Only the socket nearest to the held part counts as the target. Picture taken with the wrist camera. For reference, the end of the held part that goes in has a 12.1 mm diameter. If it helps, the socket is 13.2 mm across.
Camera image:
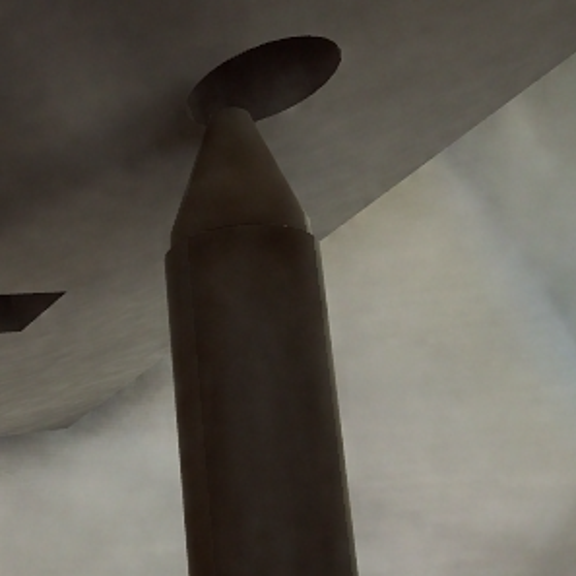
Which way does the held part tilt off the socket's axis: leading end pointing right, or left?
right
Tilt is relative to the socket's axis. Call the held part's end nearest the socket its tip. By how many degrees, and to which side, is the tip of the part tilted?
14° to the right
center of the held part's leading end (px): x=228, y=110
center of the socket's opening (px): x=263, y=83
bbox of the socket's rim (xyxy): [185, 35, 341, 127]
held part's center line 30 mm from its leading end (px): x=263, y=477
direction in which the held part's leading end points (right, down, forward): [-0.07, -0.94, 0.33]
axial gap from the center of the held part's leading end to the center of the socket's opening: 1 mm
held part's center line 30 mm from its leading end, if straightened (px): x=362, y=457
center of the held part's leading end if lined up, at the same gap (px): x=268, y=96
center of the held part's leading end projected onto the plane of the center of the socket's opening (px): x=223, y=97
